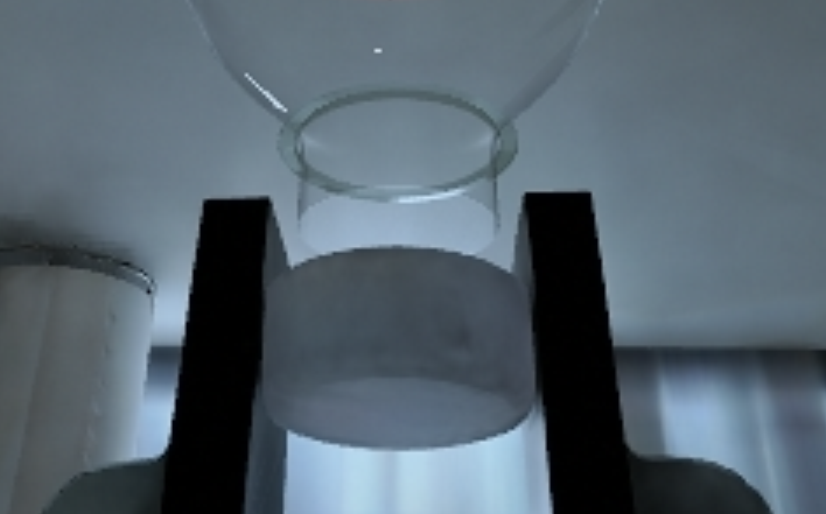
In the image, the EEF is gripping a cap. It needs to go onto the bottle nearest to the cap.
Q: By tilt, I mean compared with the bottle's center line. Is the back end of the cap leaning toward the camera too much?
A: Yes
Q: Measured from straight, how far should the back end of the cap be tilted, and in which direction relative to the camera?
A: 4°, away from the camera
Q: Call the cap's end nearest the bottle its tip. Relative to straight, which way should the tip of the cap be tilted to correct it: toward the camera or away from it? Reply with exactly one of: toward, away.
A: toward
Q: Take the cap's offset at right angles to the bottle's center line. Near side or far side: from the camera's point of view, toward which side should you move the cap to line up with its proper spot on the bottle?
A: Far side
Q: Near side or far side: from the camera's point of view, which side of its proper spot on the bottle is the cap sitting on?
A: Near side
